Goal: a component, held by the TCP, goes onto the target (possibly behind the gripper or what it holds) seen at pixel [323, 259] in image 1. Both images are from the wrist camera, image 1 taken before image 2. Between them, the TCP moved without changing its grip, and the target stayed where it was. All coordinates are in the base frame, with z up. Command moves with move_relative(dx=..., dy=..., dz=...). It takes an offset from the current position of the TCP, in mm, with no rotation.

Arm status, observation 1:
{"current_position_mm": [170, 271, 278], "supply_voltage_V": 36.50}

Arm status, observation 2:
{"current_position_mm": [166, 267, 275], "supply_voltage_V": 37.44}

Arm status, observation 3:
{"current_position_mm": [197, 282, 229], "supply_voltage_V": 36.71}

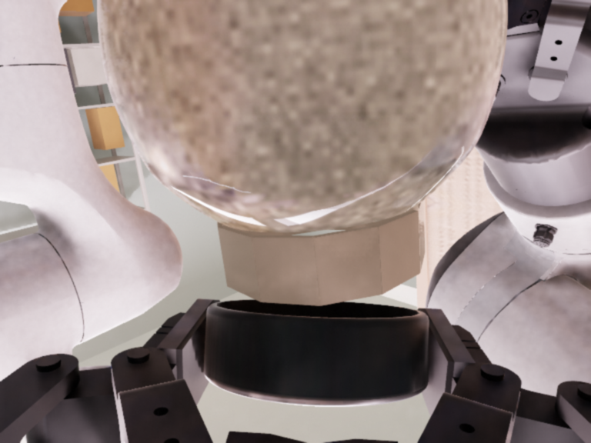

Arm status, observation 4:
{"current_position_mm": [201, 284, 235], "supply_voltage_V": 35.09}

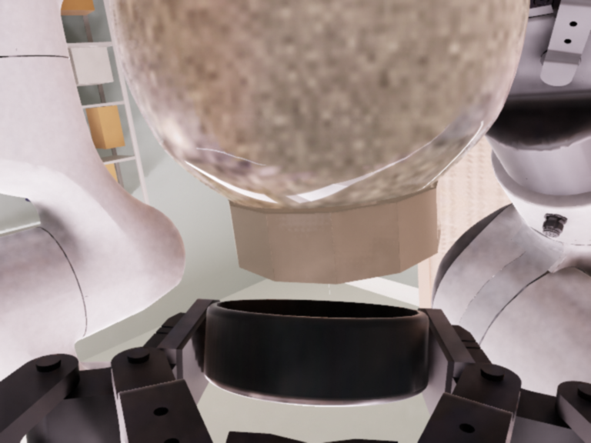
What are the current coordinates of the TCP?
[201, 284, 235]

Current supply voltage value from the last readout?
35.09 V

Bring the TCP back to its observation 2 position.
move_relative(dx=-35, dy=-17, dz=40)

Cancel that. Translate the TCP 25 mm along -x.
move_relative(dx=-25, dy=0, dz=0)
